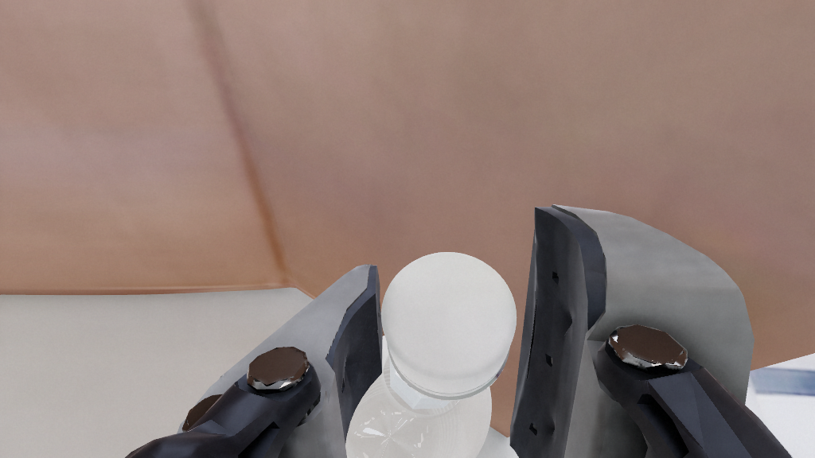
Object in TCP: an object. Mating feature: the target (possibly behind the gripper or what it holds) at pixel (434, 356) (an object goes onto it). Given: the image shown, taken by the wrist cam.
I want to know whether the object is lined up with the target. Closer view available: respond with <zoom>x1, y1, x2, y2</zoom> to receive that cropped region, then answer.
<zoom>370, 278, 550, 458</zoom>
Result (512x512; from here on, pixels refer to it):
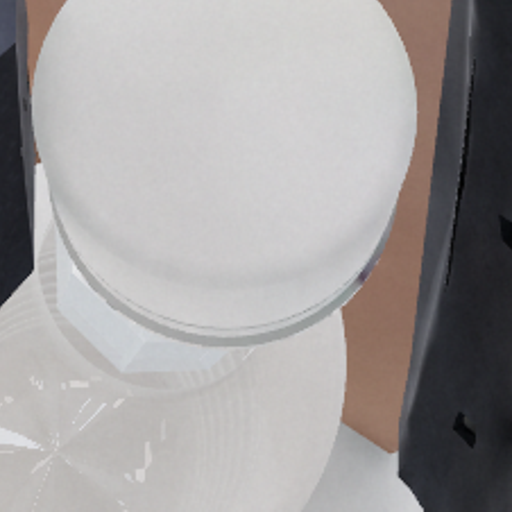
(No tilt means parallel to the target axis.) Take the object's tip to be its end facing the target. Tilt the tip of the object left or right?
Left
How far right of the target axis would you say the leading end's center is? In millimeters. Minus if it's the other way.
0.2
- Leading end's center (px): [220, 166]
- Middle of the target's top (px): [182, 222]
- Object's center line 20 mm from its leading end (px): [219, 86]
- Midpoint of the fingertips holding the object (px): [219, 26]
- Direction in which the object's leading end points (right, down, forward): [0.09, 0.54, 0.84]
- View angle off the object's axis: 18°
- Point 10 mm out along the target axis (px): [200, 194]
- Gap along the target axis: 19.2 mm
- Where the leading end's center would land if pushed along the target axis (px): [185, 223]
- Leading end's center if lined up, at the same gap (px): [218, 165]
